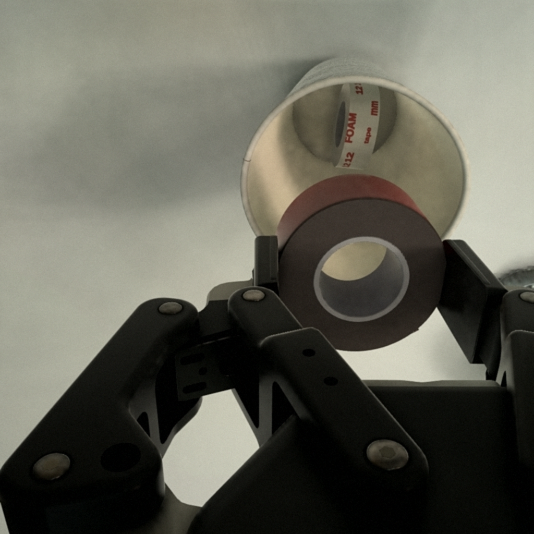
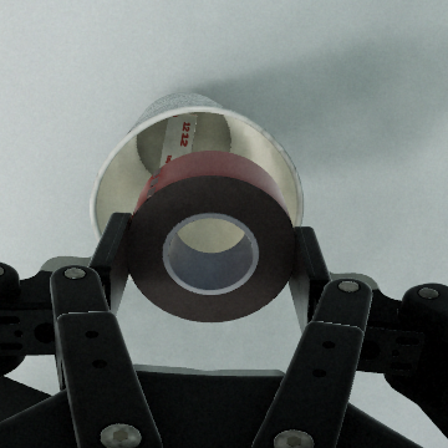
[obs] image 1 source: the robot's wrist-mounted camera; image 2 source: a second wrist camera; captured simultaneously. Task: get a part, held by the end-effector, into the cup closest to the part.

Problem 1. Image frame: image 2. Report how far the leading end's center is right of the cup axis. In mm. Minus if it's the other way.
3.5
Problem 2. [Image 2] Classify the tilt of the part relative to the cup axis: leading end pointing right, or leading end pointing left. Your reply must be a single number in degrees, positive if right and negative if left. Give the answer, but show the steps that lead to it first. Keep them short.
Leading end at [210, 220]
20 mm back along its center line: [210, 246]
If it were straight, that would be at [216, 243]
The difference has a component of 7.3 px left
At about 3.21 px/mm, that's 7.3 / 3.21 = 2.3 mm
Its rear end leans asin(2.3 / 20) = 7° that way, so its leading end points right
Answer: 7
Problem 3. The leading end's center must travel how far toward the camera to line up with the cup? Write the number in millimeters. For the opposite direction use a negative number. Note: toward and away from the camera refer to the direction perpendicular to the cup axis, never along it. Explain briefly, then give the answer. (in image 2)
Image 2: leading end at [210, 220], cup at [198, 211]
Image 1: leading end at [350, 248], cup at [352, 192]
Let g be the gap along the axis, d the offset away from image 2's camera, and s the offset to the right in image 2
s ≈ 3.5 mm
In image 2 it looks 4.1 mm out along the axis: 0.36 g + 0.93 d - 0.02 s = 4.1
In image 1 it looks 19.1 mm out along the axis: 0.36 g - 0.93 d + 0.08 s = 19.1
Solving: g = 31.9 mm, d = -7.9 mm
Answer: -7.9
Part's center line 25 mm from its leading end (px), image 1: [361, 280]
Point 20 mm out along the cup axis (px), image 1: [354, 212]
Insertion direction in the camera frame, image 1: [0.10, -0.48, 0.87]
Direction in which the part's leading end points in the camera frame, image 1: [0.00, -0.43, 0.90]
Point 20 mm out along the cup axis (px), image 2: [202, 229]
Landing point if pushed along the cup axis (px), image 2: [203, 192]
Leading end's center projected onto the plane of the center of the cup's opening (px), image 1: [347, 211]
